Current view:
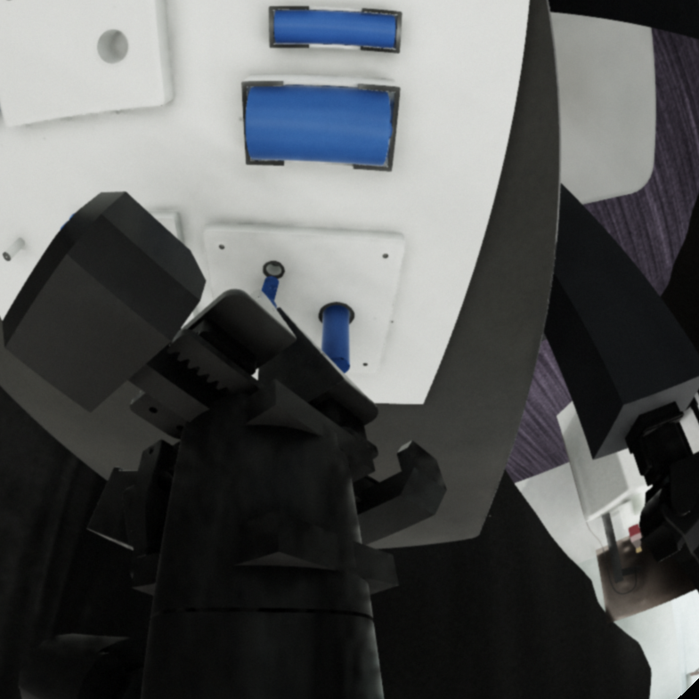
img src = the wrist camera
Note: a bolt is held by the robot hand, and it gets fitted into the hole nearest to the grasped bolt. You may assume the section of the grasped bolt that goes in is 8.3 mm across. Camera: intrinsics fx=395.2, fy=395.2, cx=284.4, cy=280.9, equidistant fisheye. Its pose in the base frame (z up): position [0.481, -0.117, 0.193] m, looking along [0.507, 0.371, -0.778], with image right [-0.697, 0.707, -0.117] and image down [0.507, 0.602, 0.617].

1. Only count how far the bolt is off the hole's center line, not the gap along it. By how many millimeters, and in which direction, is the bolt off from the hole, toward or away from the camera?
4.8 mm away from the camera
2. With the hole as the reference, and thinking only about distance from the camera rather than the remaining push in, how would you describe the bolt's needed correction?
Closer to the camera
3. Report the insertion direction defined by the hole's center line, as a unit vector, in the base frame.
[0.00, 0.00, -1.00]
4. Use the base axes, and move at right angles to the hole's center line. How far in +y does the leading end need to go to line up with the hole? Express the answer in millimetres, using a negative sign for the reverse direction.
-2.9
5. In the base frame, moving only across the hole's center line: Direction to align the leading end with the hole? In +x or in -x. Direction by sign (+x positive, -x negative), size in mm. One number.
-3.9
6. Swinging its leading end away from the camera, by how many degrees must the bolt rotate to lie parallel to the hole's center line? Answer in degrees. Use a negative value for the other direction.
1
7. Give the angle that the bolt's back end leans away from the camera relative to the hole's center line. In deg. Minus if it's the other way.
1
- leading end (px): (271, 281)
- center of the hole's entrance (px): (273, 270)
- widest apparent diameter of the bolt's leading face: 15 px
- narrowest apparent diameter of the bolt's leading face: 11 px
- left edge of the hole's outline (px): (266, 268)
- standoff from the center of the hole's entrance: 4.5 mm
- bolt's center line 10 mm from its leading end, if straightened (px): (269, 292)
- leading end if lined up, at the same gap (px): (272, 274)
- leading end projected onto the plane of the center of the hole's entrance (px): (272, 276)
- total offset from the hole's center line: 4.8 mm
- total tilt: 2 degrees
